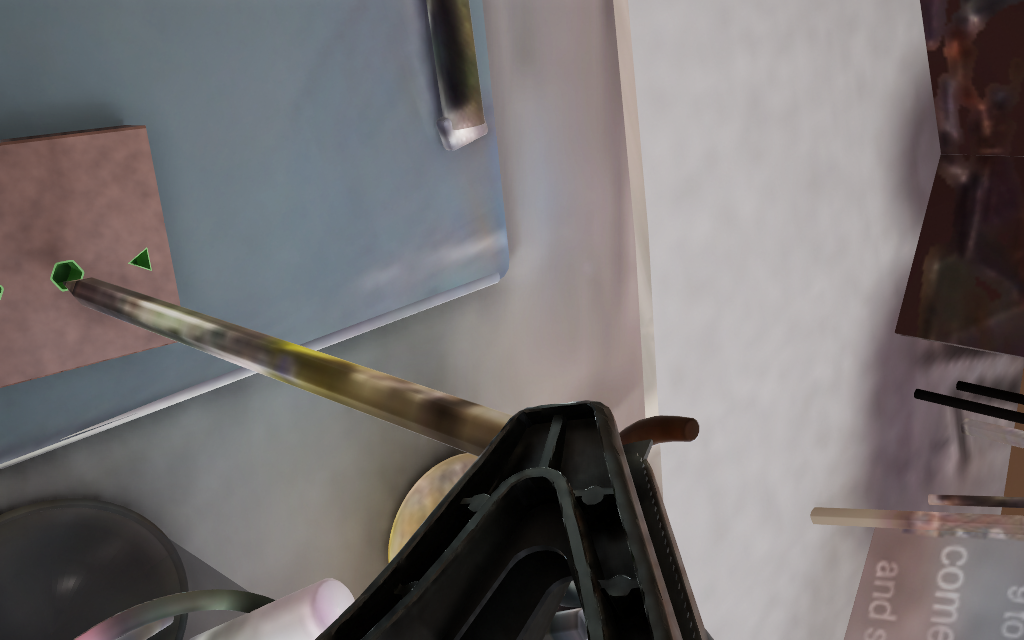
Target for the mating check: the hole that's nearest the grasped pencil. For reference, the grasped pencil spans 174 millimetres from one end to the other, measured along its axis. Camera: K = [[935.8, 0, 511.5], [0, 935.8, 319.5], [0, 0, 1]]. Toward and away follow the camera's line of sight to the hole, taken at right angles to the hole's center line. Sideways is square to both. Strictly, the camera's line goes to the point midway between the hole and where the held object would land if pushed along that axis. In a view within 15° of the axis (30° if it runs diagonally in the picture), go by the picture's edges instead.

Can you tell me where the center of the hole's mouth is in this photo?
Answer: (67, 275)

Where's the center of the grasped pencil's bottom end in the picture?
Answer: (63, 282)

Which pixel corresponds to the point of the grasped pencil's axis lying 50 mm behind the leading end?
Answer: (153, 314)

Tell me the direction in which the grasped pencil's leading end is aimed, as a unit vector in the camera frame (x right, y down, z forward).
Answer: [-0.72, -0.17, 0.67]

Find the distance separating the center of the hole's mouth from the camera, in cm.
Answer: 27.4 cm

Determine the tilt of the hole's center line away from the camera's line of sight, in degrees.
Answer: 16 degrees

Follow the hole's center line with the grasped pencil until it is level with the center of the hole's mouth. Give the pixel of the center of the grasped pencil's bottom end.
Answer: (58, 280)

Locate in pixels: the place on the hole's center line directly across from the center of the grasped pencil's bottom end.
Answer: (72, 278)

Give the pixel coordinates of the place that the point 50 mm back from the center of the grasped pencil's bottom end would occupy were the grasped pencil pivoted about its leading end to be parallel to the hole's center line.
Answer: (123, 313)

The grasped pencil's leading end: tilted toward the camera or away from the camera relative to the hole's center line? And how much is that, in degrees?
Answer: toward, 7 degrees

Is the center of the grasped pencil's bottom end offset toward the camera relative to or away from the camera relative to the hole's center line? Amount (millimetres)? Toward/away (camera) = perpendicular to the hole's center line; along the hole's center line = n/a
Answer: toward, 1.4 mm

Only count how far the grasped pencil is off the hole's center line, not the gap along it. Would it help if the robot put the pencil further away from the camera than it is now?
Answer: Yes

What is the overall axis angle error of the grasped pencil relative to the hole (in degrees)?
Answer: 8 degrees
